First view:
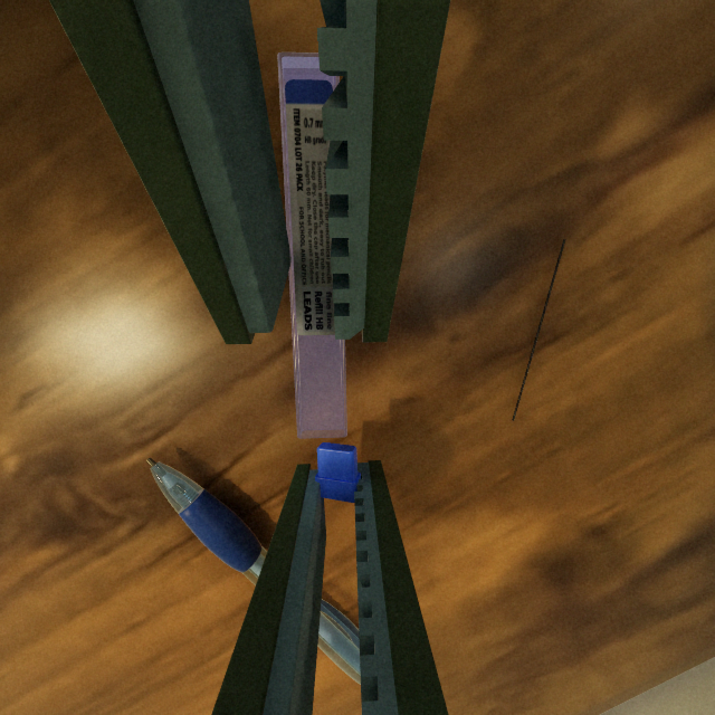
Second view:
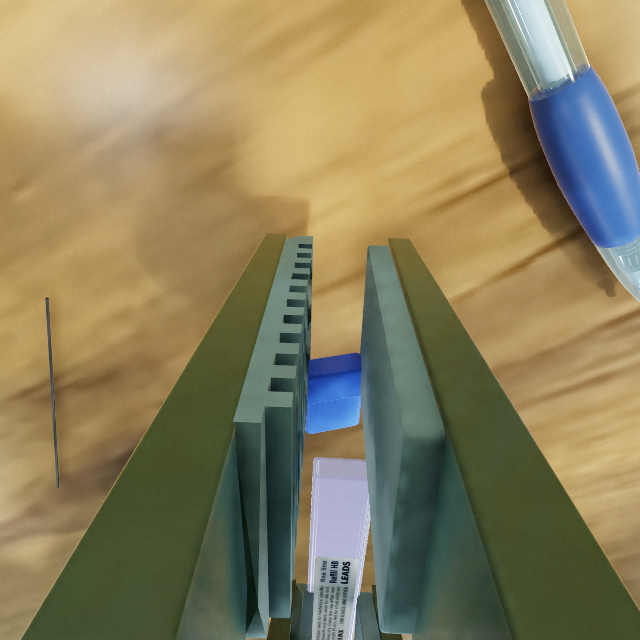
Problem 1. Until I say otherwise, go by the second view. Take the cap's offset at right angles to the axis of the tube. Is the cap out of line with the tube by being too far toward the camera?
No

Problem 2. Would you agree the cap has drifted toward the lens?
No

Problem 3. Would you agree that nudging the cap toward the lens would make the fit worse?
No

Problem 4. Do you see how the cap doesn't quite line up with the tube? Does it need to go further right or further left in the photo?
It needs to go further right.

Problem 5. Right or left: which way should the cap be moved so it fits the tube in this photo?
right

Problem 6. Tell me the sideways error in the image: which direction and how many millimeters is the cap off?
Left, 3 mm

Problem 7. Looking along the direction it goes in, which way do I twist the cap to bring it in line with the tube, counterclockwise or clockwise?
Twist it 18° clockwise.

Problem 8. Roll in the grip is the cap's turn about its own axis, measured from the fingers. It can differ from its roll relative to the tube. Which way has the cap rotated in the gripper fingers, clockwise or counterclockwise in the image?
Counterclockwise

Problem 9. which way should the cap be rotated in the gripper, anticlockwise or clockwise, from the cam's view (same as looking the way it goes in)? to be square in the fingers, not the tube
clockwise
